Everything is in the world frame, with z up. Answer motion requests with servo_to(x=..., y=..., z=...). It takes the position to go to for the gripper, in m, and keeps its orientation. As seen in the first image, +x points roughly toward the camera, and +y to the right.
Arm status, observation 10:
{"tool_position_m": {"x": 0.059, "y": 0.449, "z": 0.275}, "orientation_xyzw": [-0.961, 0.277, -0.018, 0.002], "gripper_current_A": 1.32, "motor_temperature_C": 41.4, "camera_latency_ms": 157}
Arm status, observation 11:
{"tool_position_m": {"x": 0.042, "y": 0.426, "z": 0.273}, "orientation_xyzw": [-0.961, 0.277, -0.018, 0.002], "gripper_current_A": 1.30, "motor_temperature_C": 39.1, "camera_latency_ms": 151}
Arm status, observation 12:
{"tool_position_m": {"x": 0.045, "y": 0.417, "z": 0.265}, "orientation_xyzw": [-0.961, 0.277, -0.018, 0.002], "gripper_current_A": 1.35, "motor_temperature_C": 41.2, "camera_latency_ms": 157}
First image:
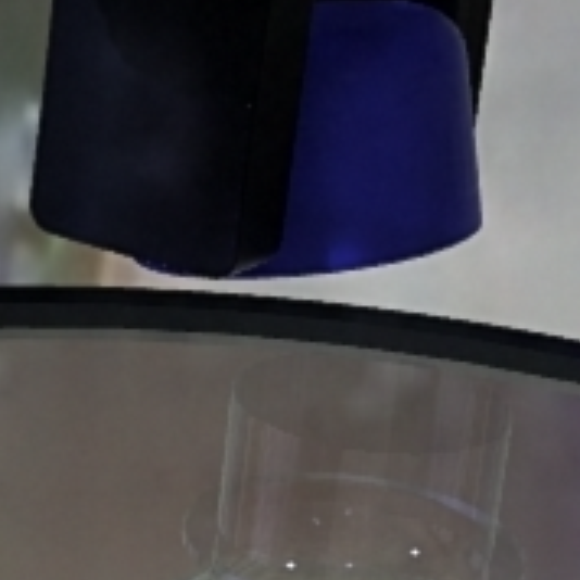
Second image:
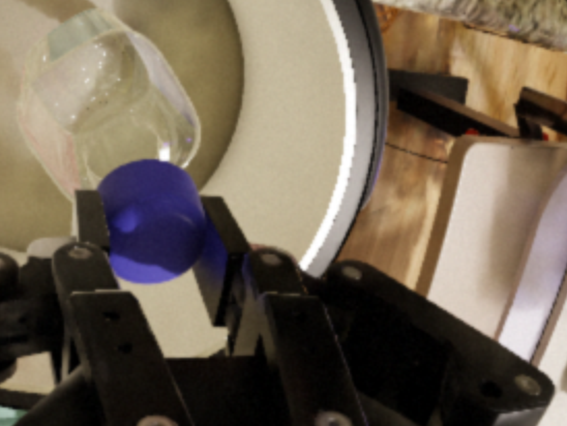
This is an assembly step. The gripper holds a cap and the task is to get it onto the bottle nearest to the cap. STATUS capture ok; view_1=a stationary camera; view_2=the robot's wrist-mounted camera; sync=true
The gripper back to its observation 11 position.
servo_to(x=0.042, y=0.426, z=0.273)
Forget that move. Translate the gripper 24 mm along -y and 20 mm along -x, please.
servo_to(x=0.025, y=0.393, z=0.265)
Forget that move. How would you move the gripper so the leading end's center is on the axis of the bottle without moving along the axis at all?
servo_to(x=0.046, y=0.425, z=0.265)
